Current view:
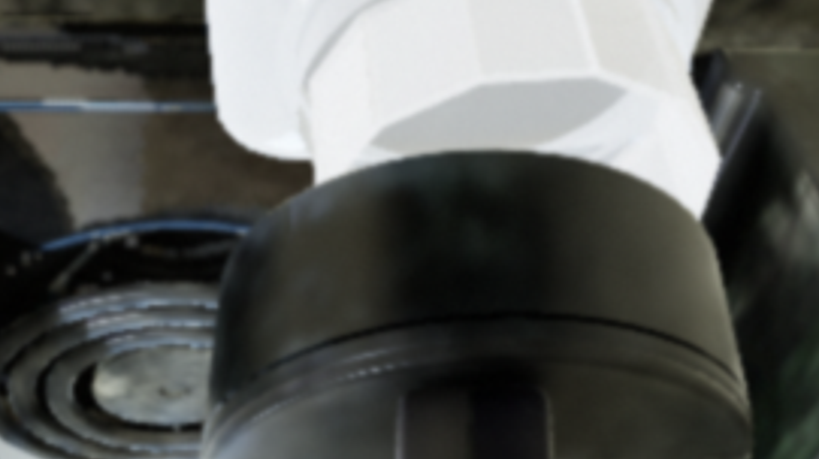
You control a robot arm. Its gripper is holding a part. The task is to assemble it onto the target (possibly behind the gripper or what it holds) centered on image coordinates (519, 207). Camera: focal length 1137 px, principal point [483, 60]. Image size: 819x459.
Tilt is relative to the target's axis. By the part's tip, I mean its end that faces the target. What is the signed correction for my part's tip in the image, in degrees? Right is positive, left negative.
-5°

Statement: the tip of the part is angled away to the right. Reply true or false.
true

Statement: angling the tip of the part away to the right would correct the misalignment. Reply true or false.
false

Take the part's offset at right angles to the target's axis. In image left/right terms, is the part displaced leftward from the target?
Yes

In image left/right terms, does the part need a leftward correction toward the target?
No

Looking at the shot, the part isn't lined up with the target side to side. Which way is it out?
Left
